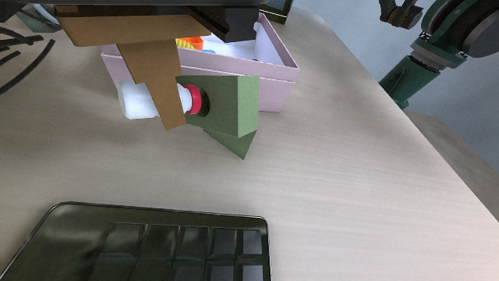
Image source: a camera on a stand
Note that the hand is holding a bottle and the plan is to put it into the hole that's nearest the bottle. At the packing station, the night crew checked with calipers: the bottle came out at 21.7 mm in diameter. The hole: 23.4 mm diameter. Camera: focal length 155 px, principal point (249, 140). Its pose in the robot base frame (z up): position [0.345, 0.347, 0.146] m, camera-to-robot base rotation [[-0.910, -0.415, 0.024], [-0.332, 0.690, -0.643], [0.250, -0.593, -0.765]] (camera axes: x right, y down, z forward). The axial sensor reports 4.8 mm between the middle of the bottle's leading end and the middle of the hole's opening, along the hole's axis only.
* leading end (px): (195, 99)
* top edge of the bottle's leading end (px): (193, 85)
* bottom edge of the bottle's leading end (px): (196, 113)
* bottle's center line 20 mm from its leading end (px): (166, 99)
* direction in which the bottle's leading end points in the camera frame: [0.70, -0.18, 0.69]
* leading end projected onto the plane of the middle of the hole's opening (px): (200, 99)

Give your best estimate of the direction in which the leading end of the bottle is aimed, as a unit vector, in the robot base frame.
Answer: [-0.54, -0.80, -0.25]

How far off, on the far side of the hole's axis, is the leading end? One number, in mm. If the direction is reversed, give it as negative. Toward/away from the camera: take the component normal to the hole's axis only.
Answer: -1.4

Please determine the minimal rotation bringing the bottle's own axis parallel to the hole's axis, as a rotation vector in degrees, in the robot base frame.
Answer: [0, -4, 11]

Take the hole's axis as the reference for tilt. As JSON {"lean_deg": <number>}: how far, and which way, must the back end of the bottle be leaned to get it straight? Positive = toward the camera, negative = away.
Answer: {"lean_deg": 10}

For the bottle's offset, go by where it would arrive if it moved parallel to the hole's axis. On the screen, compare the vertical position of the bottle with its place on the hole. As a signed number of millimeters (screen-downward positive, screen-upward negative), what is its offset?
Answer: -2.5 mm

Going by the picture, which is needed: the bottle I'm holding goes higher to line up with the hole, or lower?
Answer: lower

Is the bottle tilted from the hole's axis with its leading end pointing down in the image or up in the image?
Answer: down

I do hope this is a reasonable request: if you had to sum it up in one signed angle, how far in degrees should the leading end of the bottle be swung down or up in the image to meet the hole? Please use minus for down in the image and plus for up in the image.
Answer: +6°
